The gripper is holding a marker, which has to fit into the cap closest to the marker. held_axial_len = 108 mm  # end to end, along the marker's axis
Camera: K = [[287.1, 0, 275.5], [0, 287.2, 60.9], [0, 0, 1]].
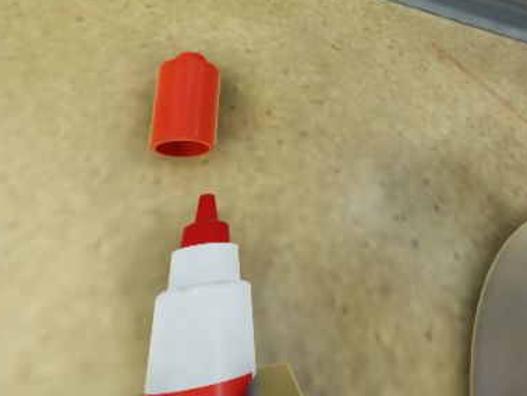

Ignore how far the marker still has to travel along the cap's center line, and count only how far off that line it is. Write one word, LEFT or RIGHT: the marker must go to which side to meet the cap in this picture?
LEFT
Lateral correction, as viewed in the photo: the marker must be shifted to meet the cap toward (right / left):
Left
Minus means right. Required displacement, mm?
6 mm
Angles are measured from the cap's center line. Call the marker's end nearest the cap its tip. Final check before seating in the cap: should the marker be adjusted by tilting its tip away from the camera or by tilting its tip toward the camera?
It should be adjusted by tilting its tip 9° toward the camera.
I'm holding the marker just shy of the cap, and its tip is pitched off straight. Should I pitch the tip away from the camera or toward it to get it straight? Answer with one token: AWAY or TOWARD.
TOWARD
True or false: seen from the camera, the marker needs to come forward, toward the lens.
False
